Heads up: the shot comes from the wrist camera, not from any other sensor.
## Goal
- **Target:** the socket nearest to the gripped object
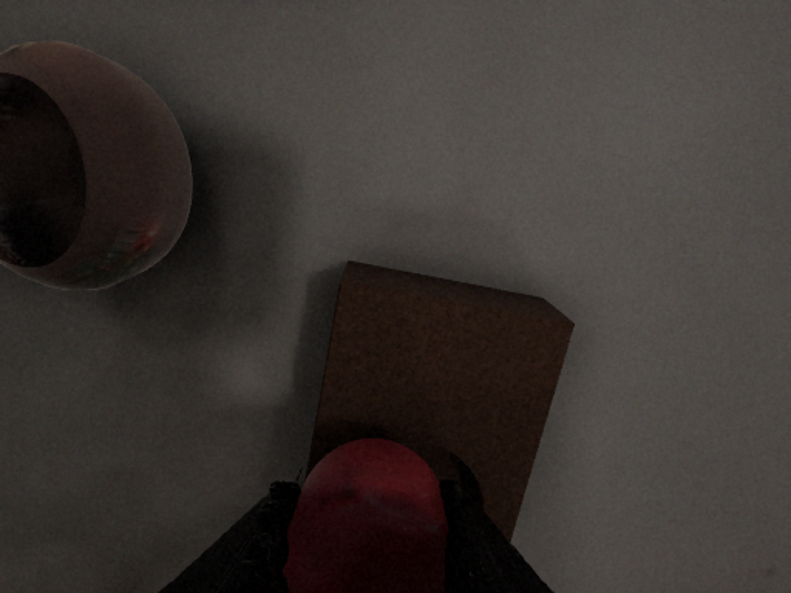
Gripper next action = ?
Shift the gripped object 9 mm right and 7 mm farther from the camera. Then slide it straight in.

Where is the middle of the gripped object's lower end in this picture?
(369, 521)

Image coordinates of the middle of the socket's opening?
(412, 519)

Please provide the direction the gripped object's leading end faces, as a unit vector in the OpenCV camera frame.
[0.00, -0.23, 0.97]

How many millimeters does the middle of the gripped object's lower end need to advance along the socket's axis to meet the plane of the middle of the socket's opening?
10 mm

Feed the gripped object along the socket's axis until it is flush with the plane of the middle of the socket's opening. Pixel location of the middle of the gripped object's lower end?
(371, 489)
